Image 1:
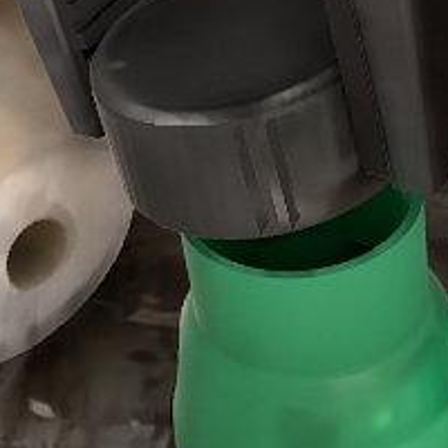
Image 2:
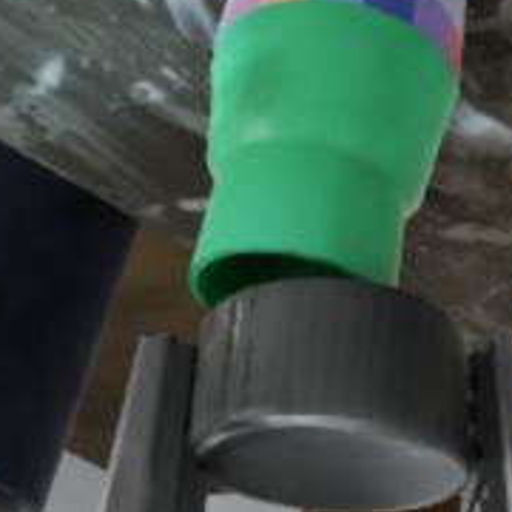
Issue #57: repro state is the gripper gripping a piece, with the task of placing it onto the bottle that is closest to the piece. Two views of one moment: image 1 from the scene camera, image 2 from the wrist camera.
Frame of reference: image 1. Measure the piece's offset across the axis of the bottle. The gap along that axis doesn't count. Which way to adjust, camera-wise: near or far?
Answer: Near.
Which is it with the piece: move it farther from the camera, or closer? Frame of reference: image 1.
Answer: Move it closer to the camera, 7 mm.
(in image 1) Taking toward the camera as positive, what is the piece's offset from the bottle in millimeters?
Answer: -7 mm
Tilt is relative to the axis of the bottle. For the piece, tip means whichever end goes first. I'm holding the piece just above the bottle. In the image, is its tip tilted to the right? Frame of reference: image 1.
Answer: Yes
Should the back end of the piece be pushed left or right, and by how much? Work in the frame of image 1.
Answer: Right, 6°
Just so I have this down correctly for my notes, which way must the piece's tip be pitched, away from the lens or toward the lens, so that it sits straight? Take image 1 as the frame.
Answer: Away
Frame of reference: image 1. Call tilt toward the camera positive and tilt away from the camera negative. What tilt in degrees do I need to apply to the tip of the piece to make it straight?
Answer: -3°
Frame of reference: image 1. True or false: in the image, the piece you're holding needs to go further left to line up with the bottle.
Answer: False
